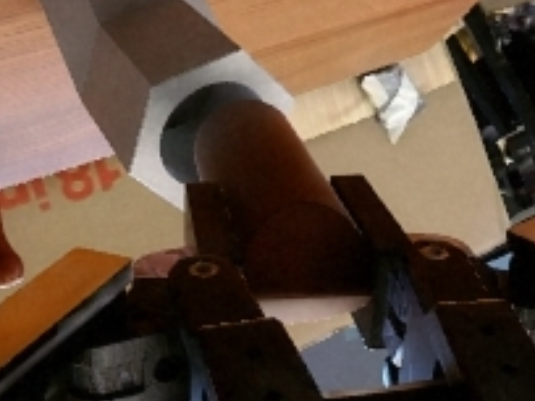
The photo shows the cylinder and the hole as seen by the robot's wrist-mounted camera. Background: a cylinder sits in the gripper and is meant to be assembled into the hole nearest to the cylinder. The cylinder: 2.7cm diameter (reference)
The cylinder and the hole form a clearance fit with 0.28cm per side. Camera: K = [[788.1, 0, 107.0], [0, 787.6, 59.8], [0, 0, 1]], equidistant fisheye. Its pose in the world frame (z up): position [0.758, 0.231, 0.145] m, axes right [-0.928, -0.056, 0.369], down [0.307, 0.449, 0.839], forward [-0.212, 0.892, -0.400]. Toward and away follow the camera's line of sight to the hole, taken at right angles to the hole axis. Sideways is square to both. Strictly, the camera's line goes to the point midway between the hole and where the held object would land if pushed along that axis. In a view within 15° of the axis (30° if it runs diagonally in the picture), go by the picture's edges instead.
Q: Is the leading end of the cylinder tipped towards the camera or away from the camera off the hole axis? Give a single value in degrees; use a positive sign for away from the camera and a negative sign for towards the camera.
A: 20

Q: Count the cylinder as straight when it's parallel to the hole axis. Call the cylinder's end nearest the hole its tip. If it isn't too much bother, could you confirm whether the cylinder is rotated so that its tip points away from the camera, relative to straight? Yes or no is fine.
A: Yes

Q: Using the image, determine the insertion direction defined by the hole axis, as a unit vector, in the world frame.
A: [-0.02, 0.61, -0.79]

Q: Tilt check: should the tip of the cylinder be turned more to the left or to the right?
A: left

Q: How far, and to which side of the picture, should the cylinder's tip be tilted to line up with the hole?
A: 8° to the left

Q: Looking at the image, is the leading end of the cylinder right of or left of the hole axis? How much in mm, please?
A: 3.7 mm right

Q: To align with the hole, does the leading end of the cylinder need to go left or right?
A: left

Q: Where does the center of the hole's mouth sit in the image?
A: (215, 135)

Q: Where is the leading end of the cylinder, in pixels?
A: (244, 147)

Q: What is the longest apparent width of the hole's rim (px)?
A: 119

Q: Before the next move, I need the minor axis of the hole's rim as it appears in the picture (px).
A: 92

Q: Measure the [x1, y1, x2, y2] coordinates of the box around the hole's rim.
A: [159, 81, 267, 186]

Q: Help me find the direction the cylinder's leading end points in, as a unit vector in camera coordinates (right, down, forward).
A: [0.01, -0.25, 0.97]

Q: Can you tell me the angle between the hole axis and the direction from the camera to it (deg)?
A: 39

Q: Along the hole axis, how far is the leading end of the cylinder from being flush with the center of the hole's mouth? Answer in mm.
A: 11.5 mm

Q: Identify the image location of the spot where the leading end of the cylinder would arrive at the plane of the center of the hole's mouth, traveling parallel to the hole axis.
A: (225, 127)
